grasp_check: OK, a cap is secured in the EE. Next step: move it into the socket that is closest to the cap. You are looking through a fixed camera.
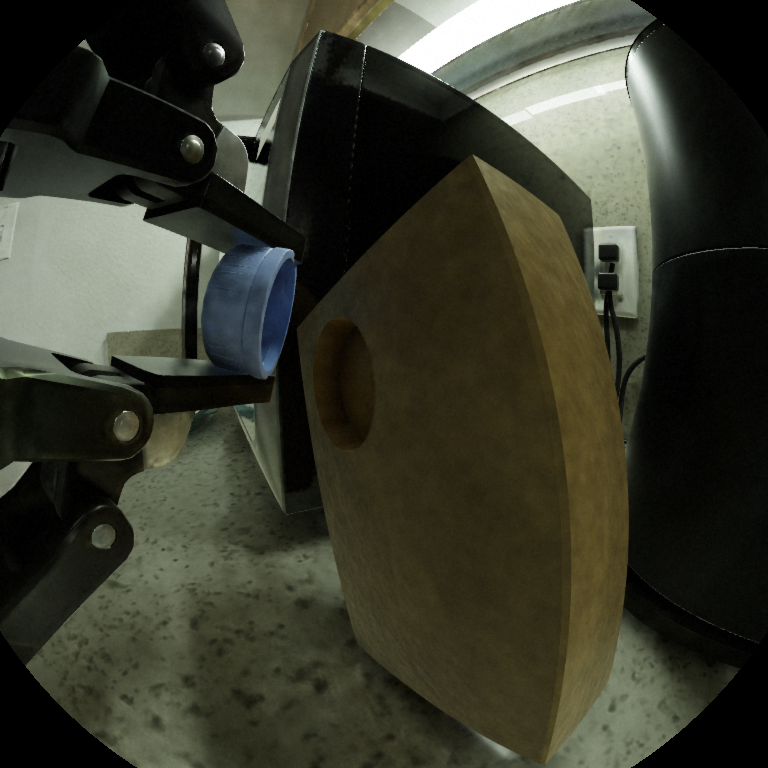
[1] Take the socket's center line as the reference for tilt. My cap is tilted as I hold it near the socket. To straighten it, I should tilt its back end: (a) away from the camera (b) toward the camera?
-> b
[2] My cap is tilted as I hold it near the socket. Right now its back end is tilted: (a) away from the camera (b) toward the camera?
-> a
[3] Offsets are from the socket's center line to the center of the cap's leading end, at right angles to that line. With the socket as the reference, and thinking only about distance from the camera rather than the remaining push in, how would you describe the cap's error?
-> Further from the camera than the target
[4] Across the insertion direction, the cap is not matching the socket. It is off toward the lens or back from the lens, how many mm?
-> Back from the lens, 2.1 mm.
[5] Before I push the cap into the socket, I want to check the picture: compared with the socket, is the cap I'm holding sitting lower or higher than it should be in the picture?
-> higher
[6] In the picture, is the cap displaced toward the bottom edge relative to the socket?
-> No
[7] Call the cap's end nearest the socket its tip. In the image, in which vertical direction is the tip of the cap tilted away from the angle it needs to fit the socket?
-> Down
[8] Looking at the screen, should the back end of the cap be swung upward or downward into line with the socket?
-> downward
